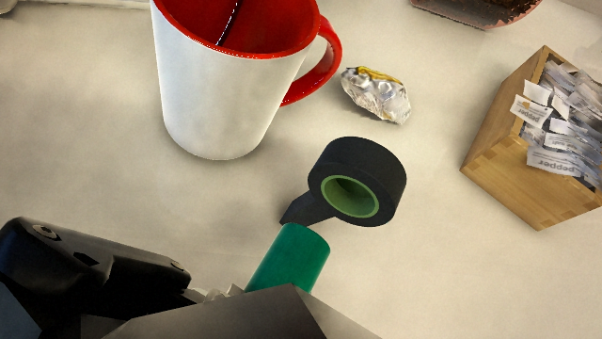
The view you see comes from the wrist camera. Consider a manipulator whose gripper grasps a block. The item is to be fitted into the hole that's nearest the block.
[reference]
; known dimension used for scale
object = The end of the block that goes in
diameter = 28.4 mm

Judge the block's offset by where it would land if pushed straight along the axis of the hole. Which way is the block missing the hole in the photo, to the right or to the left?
It's missing it to the left.

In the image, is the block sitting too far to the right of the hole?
No

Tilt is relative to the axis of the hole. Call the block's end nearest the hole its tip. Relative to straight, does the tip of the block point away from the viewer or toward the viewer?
toward

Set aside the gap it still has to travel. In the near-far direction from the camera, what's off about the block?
It's too far from the camera.
